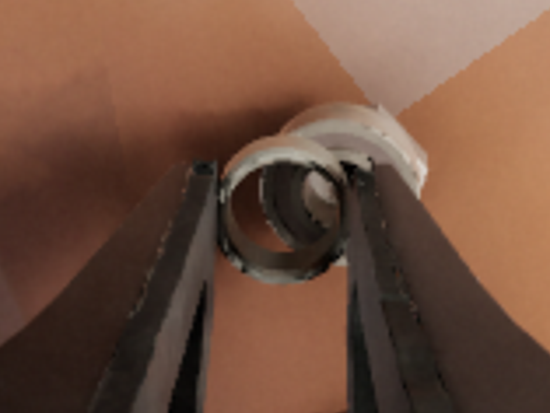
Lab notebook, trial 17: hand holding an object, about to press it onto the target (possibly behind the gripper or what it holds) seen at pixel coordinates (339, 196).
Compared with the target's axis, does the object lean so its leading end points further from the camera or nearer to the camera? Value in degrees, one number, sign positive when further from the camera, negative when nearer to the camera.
9
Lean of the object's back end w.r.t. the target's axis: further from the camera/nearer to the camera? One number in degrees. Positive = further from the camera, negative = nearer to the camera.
-9
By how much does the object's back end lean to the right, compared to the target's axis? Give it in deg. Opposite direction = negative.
4
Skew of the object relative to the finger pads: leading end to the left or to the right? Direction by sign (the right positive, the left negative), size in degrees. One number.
0
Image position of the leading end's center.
x=284, y=198
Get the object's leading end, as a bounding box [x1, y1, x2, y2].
[217, 133, 350, 262]
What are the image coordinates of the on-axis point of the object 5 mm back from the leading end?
x=283, y=212
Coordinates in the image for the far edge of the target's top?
x=323, y=266
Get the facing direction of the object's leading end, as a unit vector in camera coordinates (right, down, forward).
[0.01, -0.11, 0.99]
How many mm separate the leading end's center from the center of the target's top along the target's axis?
2.7 mm
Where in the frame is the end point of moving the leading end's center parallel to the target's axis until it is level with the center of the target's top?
x=286, y=189
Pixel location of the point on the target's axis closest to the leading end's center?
x=337, y=206
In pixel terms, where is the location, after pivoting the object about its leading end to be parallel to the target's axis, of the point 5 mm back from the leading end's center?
x=278, y=217
